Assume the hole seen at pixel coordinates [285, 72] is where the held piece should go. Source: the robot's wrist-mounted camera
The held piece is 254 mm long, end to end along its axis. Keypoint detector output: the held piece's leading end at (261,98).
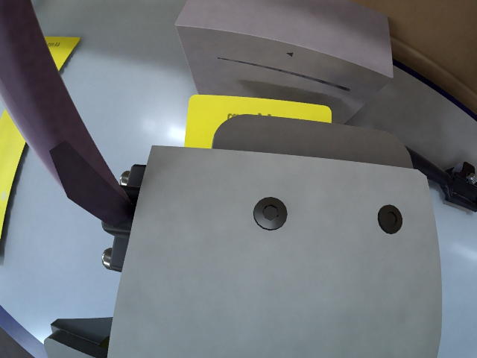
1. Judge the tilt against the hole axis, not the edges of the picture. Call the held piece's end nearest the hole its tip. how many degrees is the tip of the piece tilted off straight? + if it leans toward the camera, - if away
+9°
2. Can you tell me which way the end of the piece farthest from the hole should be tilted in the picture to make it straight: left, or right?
Left
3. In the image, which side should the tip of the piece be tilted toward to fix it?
Right
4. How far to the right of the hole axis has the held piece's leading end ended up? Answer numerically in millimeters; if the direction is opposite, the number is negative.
-9.1
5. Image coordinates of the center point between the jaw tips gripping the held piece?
(241,325)
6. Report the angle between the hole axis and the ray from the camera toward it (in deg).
55°
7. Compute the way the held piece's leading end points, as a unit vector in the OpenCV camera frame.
[0.08, -1.00, -0.02]
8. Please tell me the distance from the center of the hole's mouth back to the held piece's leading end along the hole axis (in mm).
19.7 mm
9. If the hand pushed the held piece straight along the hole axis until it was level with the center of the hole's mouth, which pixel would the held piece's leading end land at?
(268,68)
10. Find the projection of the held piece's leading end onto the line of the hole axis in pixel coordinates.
(278,102)
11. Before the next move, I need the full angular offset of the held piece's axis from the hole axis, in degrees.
13°
